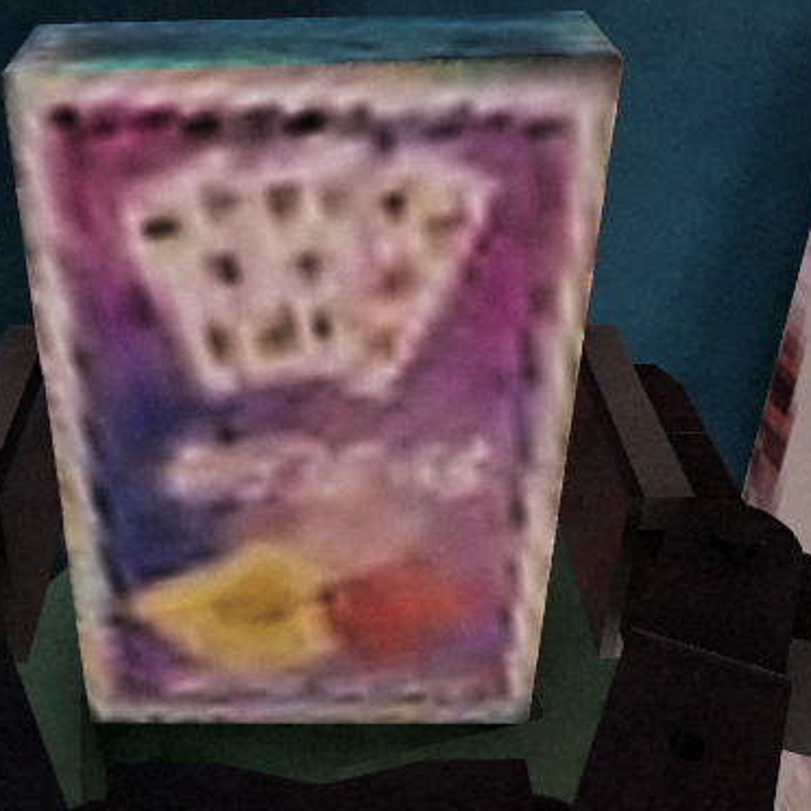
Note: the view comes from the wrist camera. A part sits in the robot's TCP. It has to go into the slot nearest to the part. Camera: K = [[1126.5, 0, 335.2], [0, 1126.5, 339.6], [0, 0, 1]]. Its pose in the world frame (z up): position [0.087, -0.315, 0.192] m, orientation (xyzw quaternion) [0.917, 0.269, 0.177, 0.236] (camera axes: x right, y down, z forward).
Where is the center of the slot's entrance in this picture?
(305, 705)

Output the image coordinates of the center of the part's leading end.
(312, 679)

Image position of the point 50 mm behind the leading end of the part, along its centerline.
(312, 391)

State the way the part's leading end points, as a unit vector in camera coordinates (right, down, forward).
[-0.01, 0.87, 0.50]

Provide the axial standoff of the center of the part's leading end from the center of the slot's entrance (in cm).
0.53 cm

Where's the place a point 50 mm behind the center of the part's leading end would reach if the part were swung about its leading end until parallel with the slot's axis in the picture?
(263, 409)

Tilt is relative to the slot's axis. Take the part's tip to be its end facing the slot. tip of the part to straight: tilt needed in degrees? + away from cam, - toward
+3°

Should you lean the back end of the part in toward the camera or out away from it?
toward

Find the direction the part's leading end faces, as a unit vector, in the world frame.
[0.57, -0.82, 0.05]

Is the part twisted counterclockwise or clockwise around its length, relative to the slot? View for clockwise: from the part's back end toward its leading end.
clockwise

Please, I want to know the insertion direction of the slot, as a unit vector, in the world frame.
[0.67, -0.74, 0.00]
